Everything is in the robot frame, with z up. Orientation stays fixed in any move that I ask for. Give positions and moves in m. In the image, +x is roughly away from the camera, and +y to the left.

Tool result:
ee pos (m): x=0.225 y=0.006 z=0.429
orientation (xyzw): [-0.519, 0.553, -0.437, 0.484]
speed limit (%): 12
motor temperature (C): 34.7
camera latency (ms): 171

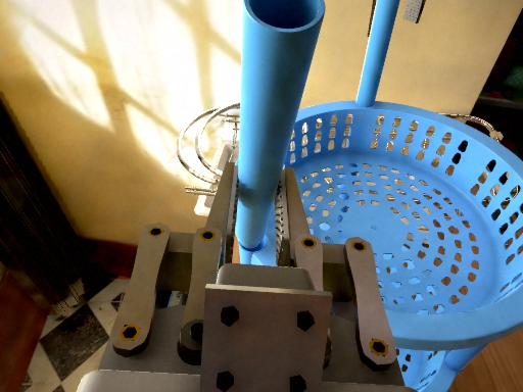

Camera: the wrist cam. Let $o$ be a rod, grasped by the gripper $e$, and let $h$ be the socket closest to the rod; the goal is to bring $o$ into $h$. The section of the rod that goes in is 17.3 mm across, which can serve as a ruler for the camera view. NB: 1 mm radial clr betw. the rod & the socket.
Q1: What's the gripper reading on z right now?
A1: 0.429
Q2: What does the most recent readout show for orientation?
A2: [-0.519, 0.553, -0.437, 0.484]
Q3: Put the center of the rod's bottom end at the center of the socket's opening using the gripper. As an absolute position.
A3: x=0.225 y=0.004 z=0.424
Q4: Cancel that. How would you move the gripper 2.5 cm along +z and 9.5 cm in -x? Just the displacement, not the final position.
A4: x=-0.095 y=0.000 z=0.025
